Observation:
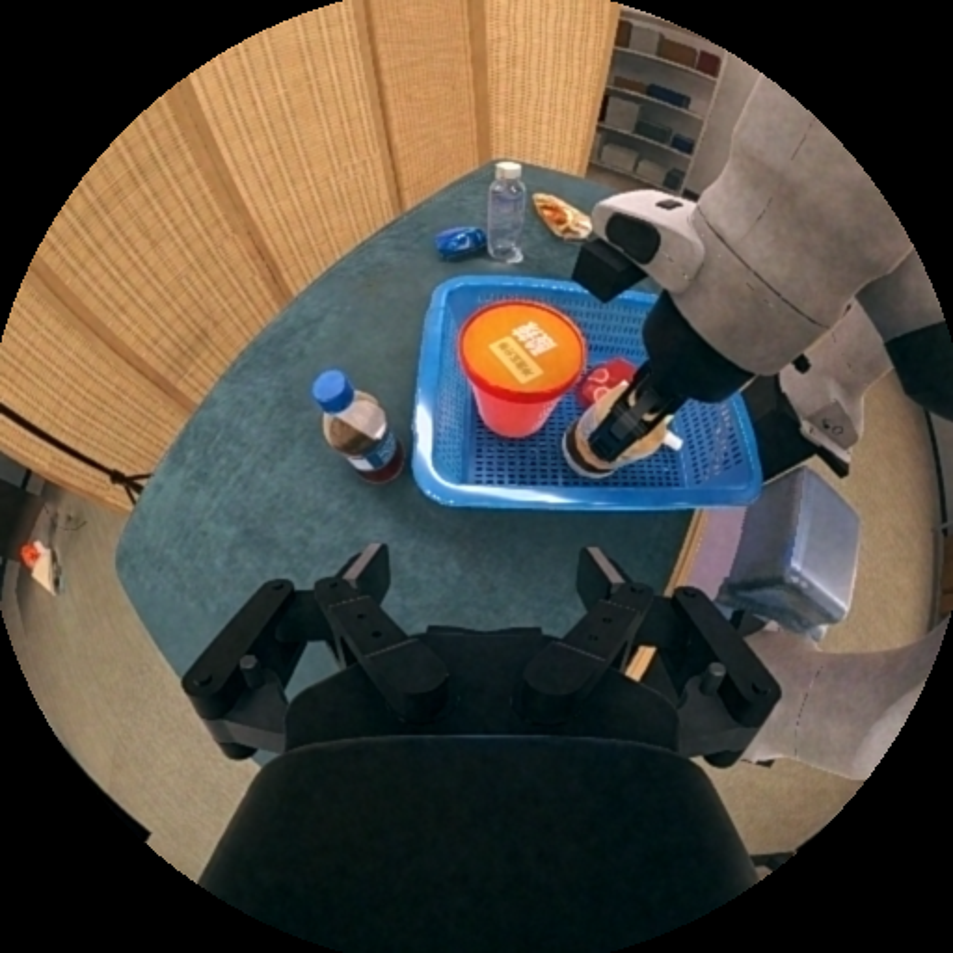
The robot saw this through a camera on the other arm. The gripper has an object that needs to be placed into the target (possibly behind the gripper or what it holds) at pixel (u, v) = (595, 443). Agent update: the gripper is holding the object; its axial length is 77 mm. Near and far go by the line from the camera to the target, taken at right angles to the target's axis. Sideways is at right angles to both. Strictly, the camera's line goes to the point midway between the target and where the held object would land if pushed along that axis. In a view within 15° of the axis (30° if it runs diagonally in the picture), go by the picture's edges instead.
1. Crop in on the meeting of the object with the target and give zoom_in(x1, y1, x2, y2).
zoom_in(470, 360, 660, 550)
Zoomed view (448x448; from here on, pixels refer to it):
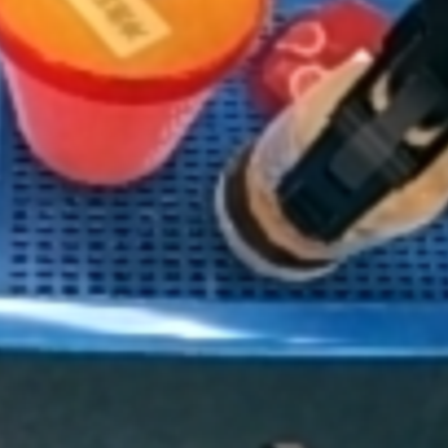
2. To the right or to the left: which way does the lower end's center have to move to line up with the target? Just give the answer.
left
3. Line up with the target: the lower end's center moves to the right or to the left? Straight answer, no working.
left
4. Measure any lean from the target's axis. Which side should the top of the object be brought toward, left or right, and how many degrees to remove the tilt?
Left, 11°
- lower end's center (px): [310, 190]
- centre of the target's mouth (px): [294, 199]
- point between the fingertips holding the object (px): [355, 162]
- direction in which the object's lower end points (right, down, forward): [-0.11, 0.18, 0.98]
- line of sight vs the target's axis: 31°
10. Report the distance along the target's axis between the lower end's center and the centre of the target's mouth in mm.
Can't tell exactly from this far: probably 7 to 45 mm. A closer look would settle it.
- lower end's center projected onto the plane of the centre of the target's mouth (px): [300, 203]
